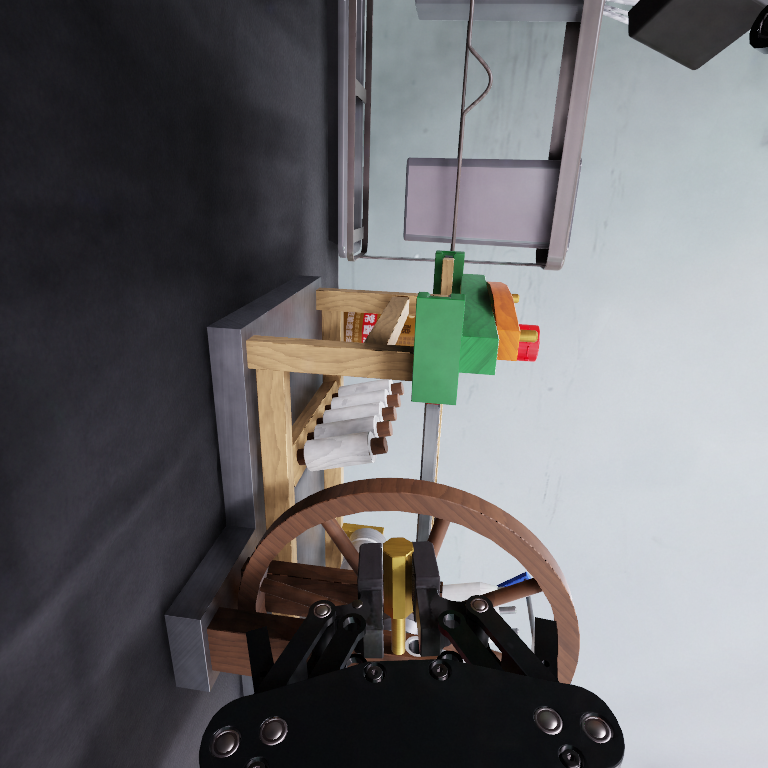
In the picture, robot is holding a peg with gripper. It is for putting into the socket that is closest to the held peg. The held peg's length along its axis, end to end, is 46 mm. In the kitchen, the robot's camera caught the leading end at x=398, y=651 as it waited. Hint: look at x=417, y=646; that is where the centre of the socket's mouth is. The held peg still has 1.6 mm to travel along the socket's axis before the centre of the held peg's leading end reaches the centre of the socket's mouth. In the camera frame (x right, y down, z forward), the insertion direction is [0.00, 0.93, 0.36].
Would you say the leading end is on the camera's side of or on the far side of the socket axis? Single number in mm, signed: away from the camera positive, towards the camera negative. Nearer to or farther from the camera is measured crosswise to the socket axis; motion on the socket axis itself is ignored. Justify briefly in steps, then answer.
Leading end at x=398, y=651, socket at x=417, y=646
Gap along the axis ≈ 1.6 mm
Pushed straight in, it lands at x=398, y=654
Its miss has a component of 8.9 px towards the camera
Scale that way ≈ 2.31 px/mm
Offset = 8.9 / 2.31 = 3.9 mm
Answer: -3.9
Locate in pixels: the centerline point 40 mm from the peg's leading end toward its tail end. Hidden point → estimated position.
x=398, y=561
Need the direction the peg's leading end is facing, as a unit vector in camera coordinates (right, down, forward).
[0.01, 0.93, 0.36]
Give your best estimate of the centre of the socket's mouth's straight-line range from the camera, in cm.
21.3 cm
